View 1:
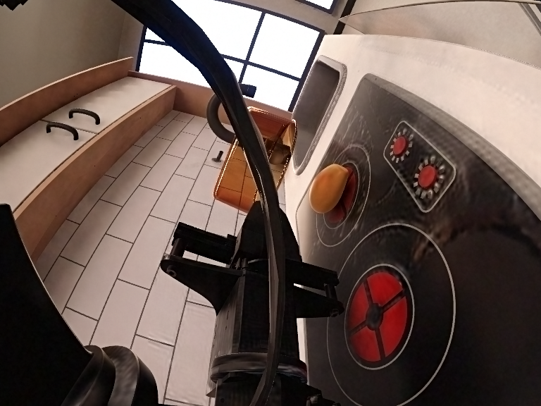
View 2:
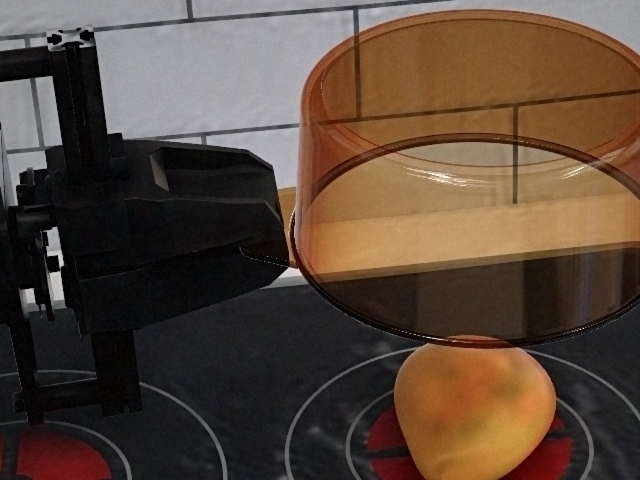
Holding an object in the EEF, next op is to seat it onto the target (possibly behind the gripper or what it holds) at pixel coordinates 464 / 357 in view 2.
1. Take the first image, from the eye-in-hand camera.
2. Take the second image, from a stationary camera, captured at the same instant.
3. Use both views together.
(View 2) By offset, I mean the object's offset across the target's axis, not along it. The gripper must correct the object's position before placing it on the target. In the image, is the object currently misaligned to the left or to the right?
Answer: To the right
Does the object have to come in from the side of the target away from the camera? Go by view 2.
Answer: No
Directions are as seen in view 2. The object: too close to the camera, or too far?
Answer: Too close
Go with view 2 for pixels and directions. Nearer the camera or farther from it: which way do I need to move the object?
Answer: Farther from it.
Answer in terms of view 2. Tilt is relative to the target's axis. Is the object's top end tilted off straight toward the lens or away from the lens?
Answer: Toward the lens, 4.7 degrees.
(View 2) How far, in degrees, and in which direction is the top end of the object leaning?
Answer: 1.8° to the right
